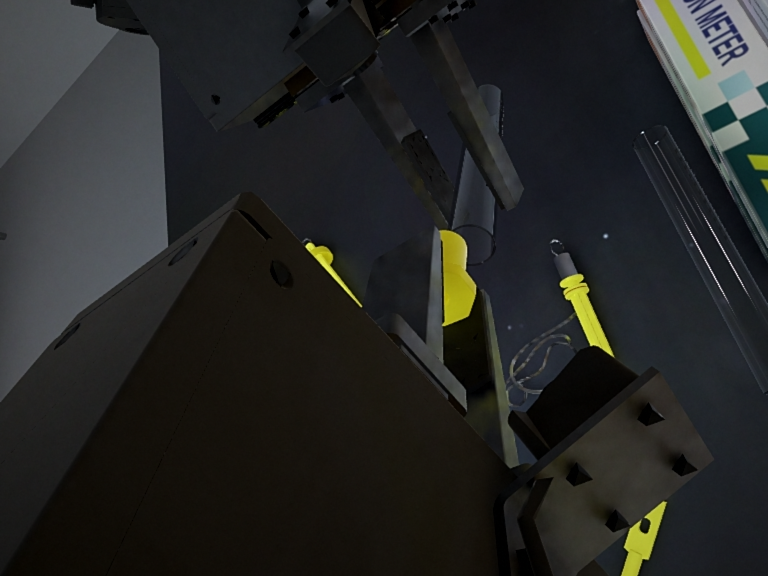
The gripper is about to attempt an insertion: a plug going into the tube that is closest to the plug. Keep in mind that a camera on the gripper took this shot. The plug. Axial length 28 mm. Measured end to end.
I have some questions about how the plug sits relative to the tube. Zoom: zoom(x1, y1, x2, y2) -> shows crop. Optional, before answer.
zoom(360, 150, 540, 330)
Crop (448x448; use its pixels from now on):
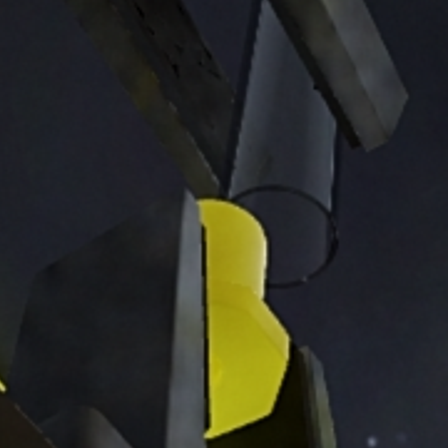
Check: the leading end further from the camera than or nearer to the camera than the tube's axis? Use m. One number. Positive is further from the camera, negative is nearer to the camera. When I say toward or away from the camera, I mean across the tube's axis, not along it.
-0.0017
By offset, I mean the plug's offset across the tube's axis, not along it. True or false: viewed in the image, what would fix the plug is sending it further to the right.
True
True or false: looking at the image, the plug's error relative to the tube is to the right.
False
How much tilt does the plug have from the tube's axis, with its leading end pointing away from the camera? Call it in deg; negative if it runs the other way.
0.3
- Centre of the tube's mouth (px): (274, 239)
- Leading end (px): (211, 244)
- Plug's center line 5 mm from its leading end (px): (208, 264)
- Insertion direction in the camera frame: [0.18, -0.63, 0.75]
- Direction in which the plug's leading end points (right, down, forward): [0.17, -0.63, 0.76]
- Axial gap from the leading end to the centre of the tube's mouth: 0.0057 m
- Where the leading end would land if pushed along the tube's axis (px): (215, 222)
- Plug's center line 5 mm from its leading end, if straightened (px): (208, 264)
